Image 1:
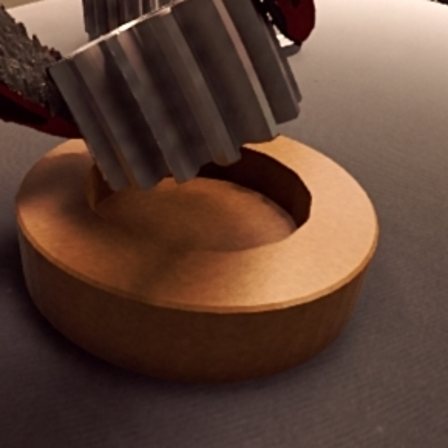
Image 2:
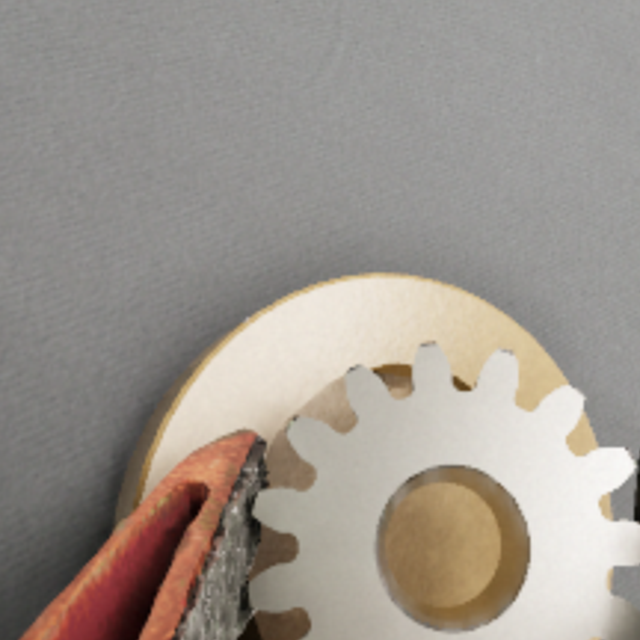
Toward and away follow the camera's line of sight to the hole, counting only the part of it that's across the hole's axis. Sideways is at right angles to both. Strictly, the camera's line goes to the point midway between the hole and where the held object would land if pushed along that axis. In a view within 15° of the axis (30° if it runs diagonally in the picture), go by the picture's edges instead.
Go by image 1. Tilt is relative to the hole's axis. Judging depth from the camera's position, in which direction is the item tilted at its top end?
Away from the camera's position

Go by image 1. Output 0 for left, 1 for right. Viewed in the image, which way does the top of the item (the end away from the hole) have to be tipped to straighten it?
1

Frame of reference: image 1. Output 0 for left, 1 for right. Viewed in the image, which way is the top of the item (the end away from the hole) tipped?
0

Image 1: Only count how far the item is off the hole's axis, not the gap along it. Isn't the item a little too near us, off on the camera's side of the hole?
Yes

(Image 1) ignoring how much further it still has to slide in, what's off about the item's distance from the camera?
it's too close

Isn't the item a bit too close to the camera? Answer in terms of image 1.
Yes
